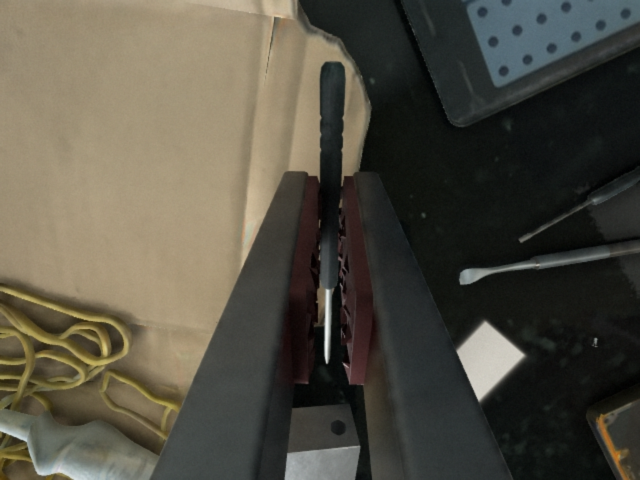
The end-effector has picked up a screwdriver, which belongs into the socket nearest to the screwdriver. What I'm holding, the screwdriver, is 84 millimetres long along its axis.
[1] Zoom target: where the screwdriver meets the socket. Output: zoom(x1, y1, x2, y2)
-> zoom(230, 230, 440, 440)
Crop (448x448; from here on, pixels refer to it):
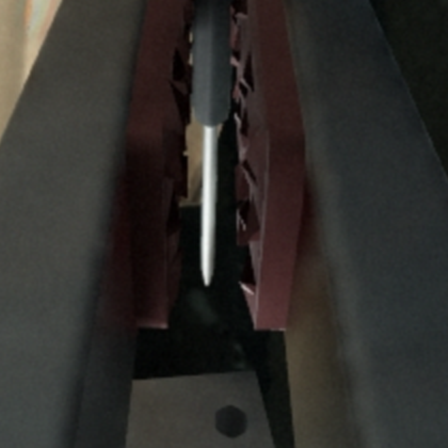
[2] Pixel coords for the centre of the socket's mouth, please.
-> x=231, y=421
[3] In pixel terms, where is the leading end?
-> x=207, y=282
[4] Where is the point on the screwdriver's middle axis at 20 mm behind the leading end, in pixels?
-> x=209, y=187
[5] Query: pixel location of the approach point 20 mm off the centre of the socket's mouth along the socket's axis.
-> x=241, y=330
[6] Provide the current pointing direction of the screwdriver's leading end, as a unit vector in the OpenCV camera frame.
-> [0.00, 0.84, 0.54]
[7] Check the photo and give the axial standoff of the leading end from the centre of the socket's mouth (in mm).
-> 24.8 mm
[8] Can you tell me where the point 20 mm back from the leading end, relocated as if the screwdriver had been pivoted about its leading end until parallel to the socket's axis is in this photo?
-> x=217, y=172
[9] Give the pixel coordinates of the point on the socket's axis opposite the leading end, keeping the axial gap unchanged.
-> x=244, y=306
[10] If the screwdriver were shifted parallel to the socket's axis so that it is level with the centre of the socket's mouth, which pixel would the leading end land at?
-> x=197, y=395
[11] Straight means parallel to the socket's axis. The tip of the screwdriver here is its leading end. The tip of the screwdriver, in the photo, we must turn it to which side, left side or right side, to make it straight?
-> left
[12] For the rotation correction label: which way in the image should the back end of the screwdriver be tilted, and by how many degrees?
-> Right, 2°
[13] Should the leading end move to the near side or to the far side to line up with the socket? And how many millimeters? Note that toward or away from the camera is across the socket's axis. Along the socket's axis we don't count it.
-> Near side, 3.6 mm
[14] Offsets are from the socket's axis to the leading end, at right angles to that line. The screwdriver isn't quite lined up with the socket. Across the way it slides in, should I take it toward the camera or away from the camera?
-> toward
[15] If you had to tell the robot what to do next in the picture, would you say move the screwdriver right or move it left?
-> I'd say move it right.
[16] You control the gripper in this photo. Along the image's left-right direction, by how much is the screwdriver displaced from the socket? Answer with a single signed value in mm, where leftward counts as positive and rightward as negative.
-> +5.8 mm
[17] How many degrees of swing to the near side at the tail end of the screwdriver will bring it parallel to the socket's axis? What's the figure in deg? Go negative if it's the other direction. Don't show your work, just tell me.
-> -9
